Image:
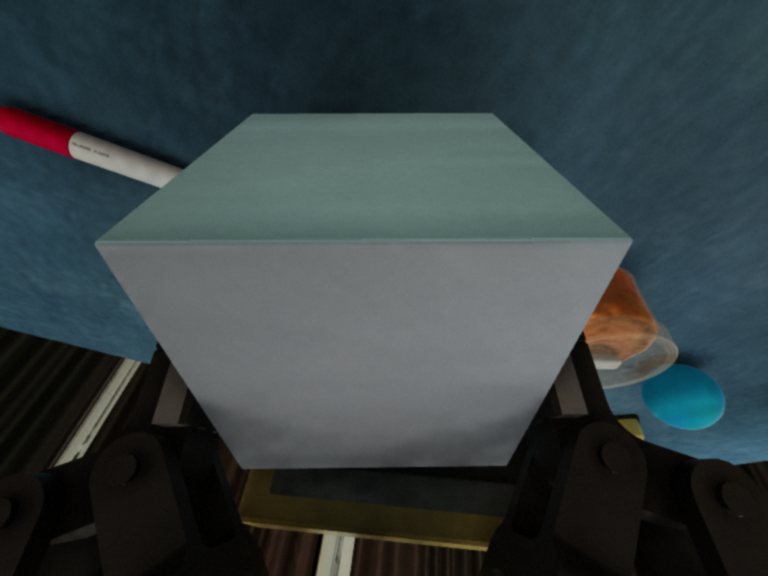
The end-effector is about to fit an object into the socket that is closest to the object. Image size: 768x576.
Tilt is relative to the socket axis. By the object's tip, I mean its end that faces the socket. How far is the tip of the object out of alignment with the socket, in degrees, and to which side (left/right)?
1.6 degrees, right
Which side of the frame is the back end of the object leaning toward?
Left
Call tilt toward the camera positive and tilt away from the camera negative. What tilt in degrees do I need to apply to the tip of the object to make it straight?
-10.4°
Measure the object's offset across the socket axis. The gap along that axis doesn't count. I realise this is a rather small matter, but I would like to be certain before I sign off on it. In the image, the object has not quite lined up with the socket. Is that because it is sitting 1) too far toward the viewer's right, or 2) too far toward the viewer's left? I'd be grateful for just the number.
2
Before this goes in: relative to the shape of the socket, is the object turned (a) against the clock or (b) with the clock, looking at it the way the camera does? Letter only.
a
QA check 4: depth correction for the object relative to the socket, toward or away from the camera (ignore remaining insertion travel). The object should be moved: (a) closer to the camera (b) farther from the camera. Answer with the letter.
b
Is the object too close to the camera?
Yes.
